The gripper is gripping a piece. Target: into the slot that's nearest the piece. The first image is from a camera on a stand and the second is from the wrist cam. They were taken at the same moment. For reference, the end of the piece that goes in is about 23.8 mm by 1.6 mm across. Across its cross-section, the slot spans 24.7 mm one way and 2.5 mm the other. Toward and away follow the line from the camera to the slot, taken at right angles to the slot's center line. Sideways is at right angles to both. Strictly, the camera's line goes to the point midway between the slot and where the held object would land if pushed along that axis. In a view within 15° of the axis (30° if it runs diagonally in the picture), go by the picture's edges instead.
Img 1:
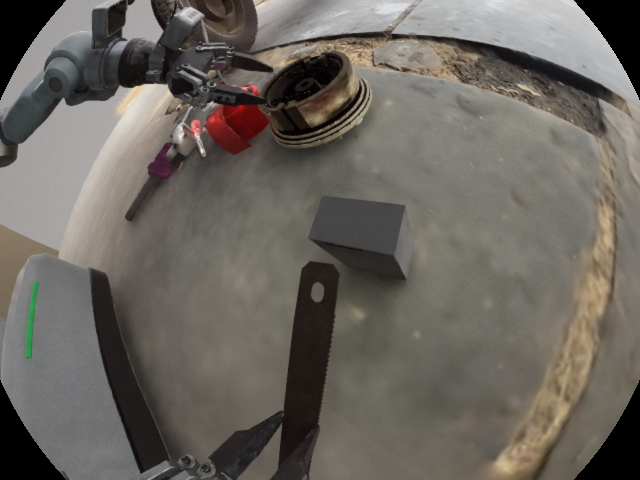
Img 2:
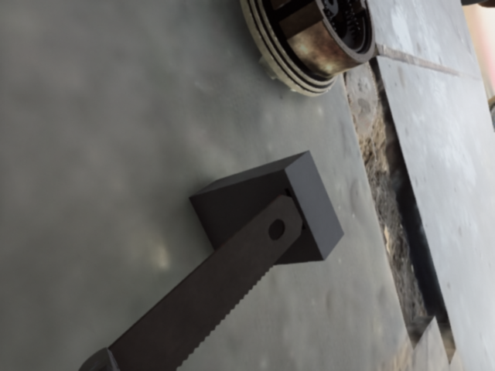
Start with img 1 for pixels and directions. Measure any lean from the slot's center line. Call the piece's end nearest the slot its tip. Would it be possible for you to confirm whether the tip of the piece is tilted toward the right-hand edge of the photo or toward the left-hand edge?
It is tilted toward the left-hand edge.

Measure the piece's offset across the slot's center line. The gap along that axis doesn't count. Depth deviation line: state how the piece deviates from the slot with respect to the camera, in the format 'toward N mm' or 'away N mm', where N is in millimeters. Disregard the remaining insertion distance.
toward 7.2 mm

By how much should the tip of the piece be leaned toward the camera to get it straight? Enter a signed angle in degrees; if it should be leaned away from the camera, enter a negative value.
-7°

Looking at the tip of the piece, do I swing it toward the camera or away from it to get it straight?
Away

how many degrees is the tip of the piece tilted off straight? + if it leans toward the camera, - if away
+7°

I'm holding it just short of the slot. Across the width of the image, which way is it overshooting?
To the left.
